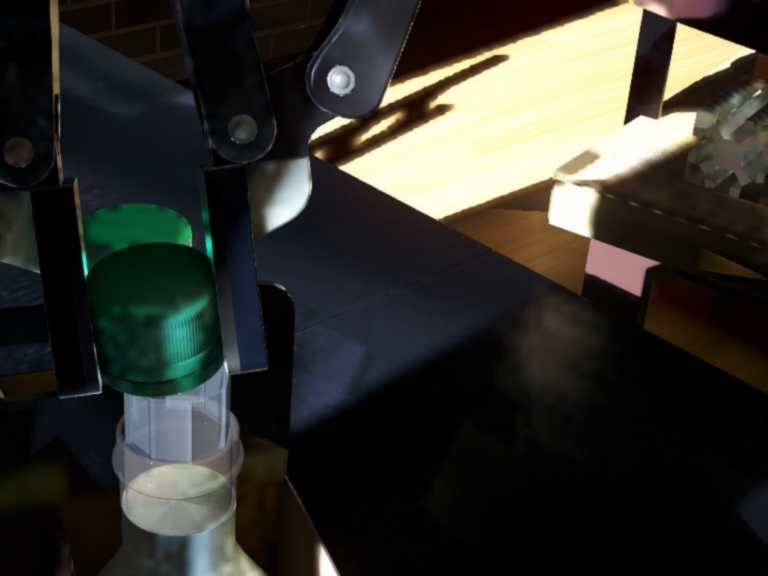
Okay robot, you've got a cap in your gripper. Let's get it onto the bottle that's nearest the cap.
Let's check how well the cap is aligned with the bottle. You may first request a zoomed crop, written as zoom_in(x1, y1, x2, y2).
zoom_in(20, 220, 260, 460)
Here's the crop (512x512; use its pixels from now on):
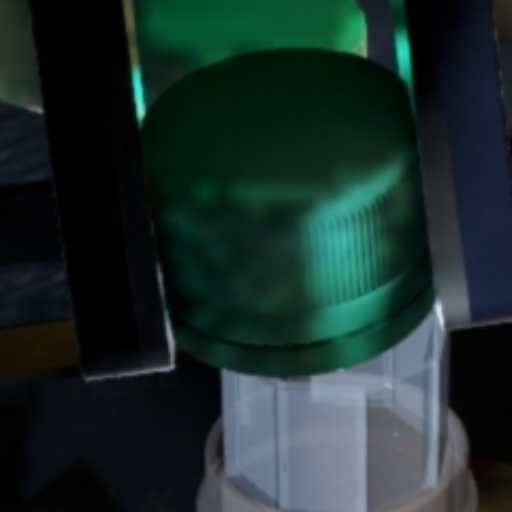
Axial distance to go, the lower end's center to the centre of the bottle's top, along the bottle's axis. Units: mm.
5.6 mm
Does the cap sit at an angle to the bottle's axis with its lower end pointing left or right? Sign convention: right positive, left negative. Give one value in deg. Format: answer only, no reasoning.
5
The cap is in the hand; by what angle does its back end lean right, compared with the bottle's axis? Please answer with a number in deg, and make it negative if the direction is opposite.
-5
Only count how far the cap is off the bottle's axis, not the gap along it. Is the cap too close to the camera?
Yes.
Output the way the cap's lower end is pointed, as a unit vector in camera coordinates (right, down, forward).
[0.00, 0.80, 0.61]
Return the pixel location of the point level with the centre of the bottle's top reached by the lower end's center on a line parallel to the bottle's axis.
(301, 337)
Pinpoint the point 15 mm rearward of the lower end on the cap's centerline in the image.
(283, 150)
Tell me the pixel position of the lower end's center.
(300, 284)
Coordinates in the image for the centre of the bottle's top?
(334, 331)
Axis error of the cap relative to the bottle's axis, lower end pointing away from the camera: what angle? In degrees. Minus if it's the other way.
7
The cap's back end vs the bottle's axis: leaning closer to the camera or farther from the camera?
Closer
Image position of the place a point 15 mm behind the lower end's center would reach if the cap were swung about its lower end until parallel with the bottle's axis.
(298, 137)
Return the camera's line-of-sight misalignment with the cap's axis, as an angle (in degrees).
51°
